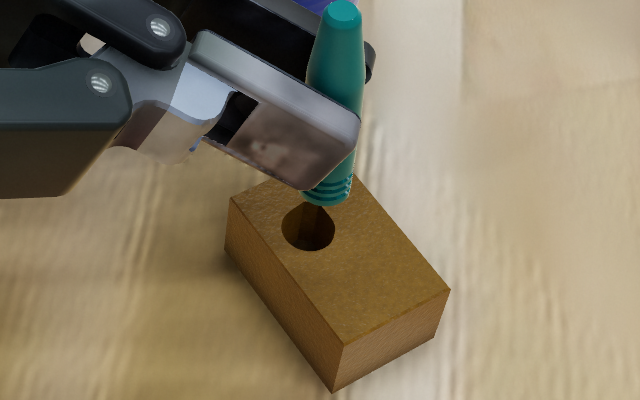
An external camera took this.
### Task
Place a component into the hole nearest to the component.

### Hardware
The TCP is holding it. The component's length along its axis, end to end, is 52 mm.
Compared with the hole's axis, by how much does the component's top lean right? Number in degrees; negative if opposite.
-3

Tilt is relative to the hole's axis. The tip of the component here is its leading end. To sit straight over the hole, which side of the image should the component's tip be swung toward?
Left

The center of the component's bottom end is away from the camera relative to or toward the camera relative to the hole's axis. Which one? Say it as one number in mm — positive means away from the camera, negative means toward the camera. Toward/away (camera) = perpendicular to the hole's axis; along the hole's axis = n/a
-7.2

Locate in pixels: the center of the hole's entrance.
(308, 225)

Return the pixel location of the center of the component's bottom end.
(324, 183)

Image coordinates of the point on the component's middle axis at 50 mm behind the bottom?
(342, 16)

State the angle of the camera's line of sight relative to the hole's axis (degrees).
37°

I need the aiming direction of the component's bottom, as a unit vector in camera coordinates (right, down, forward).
[-0.06, 0.61, 0.79]

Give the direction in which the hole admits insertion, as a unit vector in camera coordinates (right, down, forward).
[-0.12, 0.60, 0.79]

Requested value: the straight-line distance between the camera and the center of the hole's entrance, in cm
31.6 cm

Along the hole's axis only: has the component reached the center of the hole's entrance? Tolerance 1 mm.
no

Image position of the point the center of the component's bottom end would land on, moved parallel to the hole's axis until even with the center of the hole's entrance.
(311, 251)
